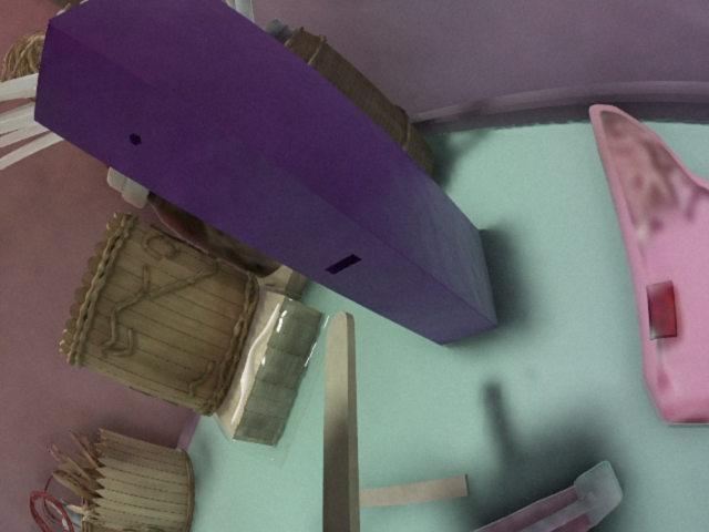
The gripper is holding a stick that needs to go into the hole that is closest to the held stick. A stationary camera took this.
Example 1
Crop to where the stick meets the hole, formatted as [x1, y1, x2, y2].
[190, 160, 490, 460]
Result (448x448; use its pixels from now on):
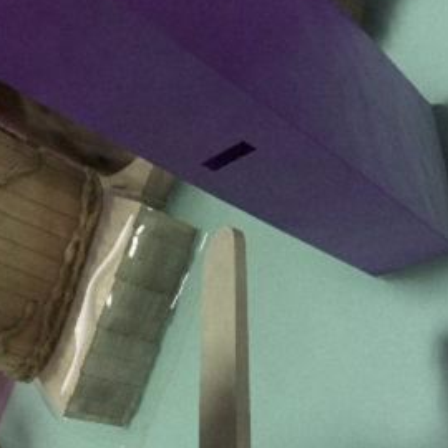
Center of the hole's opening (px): (227, 156)
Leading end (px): (223, 230)
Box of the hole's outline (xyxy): [200, 140, 256, 171]
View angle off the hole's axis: 56°
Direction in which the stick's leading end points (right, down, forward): [-0.02, -0.73, 0.68]
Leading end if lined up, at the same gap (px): (222, 230)
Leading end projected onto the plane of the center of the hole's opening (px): (229, 156)
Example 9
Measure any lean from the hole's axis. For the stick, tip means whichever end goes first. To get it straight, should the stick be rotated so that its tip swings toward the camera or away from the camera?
Toward the camera
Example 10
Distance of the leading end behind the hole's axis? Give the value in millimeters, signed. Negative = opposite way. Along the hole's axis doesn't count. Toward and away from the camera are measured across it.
-0.1
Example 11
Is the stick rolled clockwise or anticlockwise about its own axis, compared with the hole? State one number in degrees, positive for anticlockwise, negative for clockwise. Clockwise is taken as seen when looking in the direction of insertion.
13
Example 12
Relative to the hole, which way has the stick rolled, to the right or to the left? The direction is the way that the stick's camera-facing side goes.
Left
